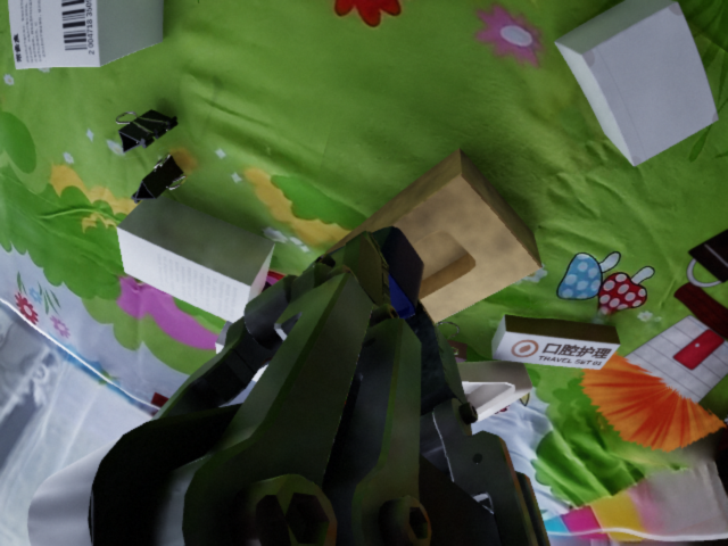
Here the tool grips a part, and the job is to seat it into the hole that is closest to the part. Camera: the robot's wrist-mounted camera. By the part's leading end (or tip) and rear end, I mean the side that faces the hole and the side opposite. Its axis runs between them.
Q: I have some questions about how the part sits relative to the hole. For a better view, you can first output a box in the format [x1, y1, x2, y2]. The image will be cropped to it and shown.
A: [220, 70, 530, 380]
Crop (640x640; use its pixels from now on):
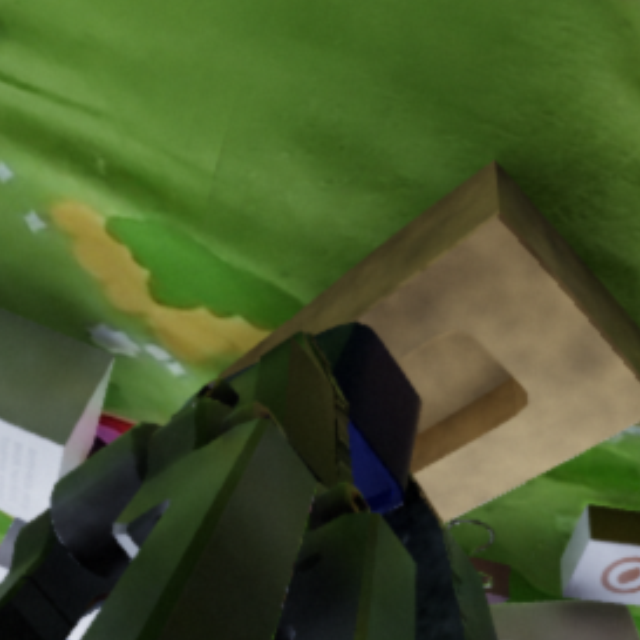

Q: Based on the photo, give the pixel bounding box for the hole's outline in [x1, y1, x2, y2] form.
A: [288, 320, 538, 498]

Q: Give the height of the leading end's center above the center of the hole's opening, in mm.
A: 15 mm

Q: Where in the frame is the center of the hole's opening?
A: (409, 419)

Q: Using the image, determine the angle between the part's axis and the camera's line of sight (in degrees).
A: 42 degrees

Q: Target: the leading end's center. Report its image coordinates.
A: (299, 402)

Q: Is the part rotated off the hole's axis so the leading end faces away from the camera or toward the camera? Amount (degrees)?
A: away, 3 degrees

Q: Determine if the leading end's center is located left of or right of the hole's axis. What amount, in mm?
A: left, 23 mm

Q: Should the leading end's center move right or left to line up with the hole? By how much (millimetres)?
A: right, 23 mm

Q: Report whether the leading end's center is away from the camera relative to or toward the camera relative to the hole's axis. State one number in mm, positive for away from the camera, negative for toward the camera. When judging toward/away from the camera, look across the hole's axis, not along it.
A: -13

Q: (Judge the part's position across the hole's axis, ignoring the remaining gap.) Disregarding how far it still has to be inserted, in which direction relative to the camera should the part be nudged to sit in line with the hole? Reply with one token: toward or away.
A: away

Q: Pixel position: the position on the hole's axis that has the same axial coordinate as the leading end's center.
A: (402, 469)

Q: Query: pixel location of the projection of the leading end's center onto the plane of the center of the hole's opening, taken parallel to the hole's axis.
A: (312, 354)

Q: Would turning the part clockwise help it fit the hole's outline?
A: No.

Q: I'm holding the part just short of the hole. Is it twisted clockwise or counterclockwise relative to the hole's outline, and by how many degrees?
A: Clockwise, 10 degrees.

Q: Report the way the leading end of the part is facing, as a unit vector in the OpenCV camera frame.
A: [0.29, -0.62, 0.73]

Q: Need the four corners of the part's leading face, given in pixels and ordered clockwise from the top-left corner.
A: (179, 396), (364, 308), (433, 409), (247, 476)
